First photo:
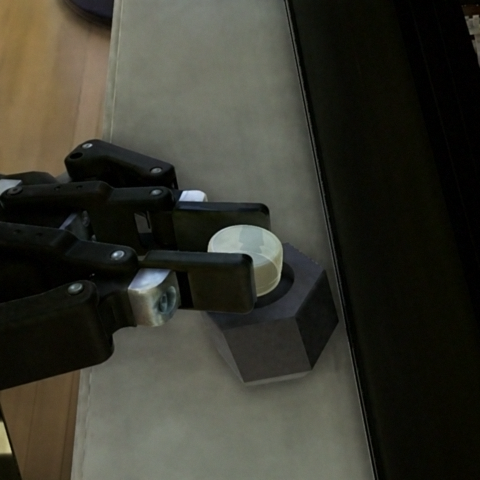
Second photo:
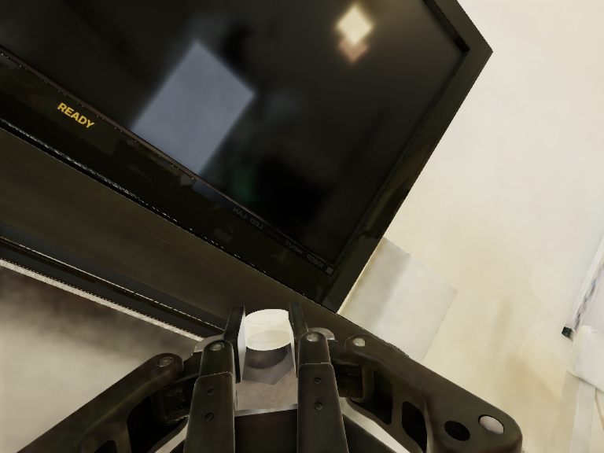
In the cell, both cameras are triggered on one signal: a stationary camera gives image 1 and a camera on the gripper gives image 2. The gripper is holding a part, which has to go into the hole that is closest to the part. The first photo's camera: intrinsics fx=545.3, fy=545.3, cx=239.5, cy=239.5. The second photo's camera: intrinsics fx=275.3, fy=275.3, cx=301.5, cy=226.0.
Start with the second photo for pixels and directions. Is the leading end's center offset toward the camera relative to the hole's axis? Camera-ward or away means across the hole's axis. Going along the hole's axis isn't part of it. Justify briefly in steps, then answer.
The second photo: leading end at [269, 339], hole at [263, 348]
The first photo: leading end at [244, 273], hole at [257, 283]
Let g be the gap along the axis, d the offset away from the second photo's camera, and s the offset to the right in the second photo
s ≈ 3.3 mm
In the second photo it looks 4.2 mm out along the axis: 0.73 g + 0.68 d - 0.01 s = 4.2
In the first photo it looks 5.1 mm out along the axis: 0.79 g - 0.22 d - 0.57 s = 5.1
Solving: g = 8.1 mm, d = -2.5 mm
So: yes

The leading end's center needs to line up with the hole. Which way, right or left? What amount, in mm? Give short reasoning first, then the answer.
Leading end at [269, 339], hole at [263, 348]
Gap along the axis ≈ 8.1 mm
Pushed straight in, it lands at [269, 350]
Its miss has a component of 5.9 px right
Scale that way ≈ 1.78 px/mm
Offset = 5.9 / 1.78 = 3.3 mm
So: left, 3.3 mm

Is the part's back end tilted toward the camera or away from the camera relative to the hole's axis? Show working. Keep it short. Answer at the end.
If it were straight, the part would be seen about 48° from end-on
It's seen about 67° from end-on
Its back end leans 67 - 48 = 19° away from the camera, so its leading end points toward the camera
So: away

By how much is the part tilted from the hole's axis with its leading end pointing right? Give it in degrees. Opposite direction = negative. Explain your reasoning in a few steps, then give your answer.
Leading end at [269, 339]
10 mm back along its center line: [268, 321]
If it were straight, that would be at [268, 324]
The difference has a component of 0.1 px left
At about 1.84 px/mm, that's 0.1 / 1.84 = 0.1 mm
Its back end leans asin(0.1 / 10) = 1° that way, so its leading end points right
So: 1

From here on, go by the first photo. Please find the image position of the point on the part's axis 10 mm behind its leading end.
[245, 251]

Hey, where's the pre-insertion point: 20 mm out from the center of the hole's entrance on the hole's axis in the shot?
[242, 241]

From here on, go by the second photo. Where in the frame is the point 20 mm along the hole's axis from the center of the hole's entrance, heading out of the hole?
[261, 319]

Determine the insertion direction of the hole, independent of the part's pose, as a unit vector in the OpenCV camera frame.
[0.00, 0.94, 0.34]

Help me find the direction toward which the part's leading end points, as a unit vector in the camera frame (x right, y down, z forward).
[0.06, 1.00, 0.02]

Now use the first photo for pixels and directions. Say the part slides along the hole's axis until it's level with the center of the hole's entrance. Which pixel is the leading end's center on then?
[250, 289]
